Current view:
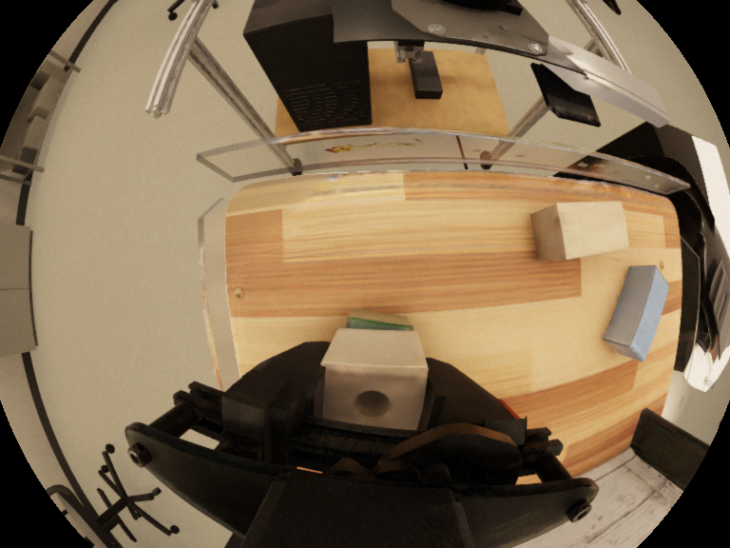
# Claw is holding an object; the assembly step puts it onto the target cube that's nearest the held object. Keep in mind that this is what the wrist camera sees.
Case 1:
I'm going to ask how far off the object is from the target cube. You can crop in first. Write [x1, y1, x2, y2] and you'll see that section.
[300, 290, 460, 450]
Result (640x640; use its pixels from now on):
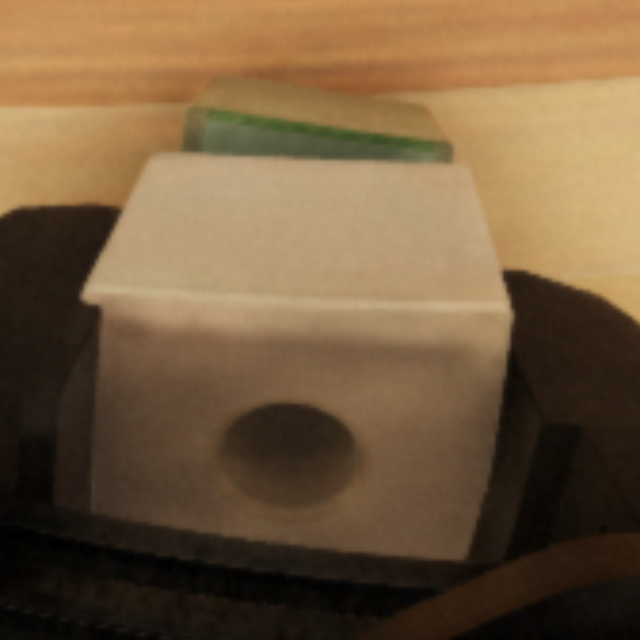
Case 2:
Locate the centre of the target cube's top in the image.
(301, 256)
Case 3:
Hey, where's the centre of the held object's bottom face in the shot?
(304, 292)
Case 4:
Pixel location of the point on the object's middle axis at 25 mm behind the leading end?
(290, 441)
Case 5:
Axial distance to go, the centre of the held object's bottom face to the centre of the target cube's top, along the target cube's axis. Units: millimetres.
11.5 mm
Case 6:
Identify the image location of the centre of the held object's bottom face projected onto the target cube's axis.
(299, 290)
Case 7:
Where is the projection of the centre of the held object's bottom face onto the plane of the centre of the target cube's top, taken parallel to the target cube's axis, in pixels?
(305, 257)
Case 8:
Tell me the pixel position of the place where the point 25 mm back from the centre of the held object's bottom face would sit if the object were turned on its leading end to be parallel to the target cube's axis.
(300, 398)
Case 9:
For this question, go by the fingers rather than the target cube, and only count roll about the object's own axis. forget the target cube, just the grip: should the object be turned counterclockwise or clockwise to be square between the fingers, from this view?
clockwise
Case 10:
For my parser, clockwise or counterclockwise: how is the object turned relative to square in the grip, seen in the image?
counterclockwise
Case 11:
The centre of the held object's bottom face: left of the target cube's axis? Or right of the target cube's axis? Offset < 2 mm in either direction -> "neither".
neither
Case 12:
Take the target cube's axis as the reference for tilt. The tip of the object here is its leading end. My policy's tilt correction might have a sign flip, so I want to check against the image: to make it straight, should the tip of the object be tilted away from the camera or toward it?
The tip should be tilted away from the camera.
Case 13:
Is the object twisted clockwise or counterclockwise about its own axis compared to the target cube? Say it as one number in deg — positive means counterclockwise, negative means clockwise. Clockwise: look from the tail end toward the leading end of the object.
6
